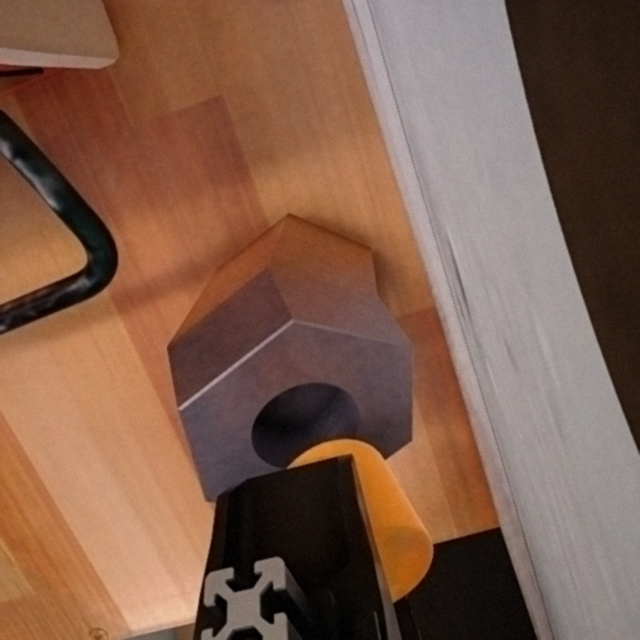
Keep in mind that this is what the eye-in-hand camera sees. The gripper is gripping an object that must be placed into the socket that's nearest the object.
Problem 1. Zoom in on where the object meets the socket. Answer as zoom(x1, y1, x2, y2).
zoom(150, 370, 400, 620)
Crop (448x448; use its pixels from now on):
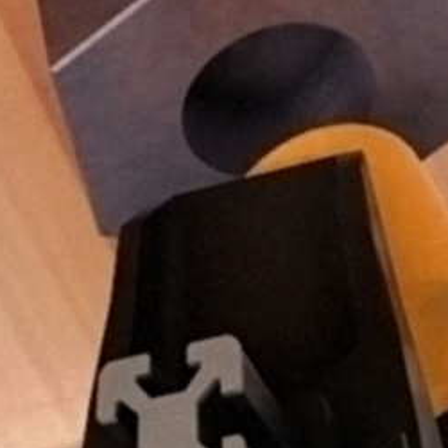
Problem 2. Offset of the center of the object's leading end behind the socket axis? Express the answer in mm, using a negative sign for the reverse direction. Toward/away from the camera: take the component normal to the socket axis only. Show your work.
Leading end at (323, 199), socket at (282, 103)
Gap along the axis ≈ 15.2 mm
Pushed straight in, it lands at (288, 115)
Its miss has a component of 14.5 px away from the viewer
Scale that way ≈ 5.09 px/mm
Offset = 14.5 / 5.09 = 2.8 mm
Answer: 2.8
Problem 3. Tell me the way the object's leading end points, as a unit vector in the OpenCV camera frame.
[-0.34, -0.53, 0.78]
